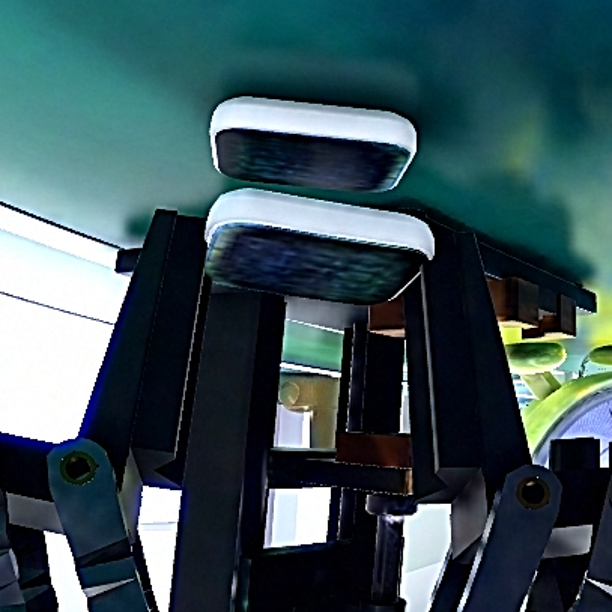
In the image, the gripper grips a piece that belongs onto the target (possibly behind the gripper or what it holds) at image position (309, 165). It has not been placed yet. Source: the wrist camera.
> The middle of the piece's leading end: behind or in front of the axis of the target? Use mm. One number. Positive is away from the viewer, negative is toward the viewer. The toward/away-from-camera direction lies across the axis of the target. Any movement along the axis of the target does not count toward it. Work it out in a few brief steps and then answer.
Leading end at x=313, y=227, target at x=309, y=165
Gap along the axis ≈ 17.3 mm
Pushed straight on, it lands at x=318, y=155
Its miss has a component of 10.6 px toward the viewer
Scale that way ≈ 1.5 px/mm
Offset = 10.6 / 1.5 = 7.1 mm
=> -7.1

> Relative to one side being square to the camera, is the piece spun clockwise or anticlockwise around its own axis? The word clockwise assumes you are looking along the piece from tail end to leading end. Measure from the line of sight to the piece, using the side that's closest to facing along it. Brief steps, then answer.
Across its leading end, its midline runs from x=222, y=211 to x=399, y=240
Square to the camera, that would run from x=221, y=220 to x=404, y=231
So it's rolled about 13° clockwise
=> clockwise

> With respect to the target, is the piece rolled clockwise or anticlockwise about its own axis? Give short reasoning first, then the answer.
Across its leading end, its midline runs from x=222, y=211 to x=399, y=240
Matched to the target, that would run from x=221, y=218 to x=403, y=234
So it's rolled about 9° clockwise
=> clockwise

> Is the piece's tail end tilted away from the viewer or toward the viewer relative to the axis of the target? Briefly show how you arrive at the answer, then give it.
If it were straight, the piece would be seen about 75° from end-on
It's seen about 64° from end-on
Its tail end leans 75 - 64 = 11° toward the viewer, so its leading end points away from the viewer
=> toward

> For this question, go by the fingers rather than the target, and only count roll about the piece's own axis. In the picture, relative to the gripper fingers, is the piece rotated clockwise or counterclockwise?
It's rotated clockwise.

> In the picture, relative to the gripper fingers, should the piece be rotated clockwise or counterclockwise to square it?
It should be rotated counterclockwise.
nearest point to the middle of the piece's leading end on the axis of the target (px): x=303, y=234
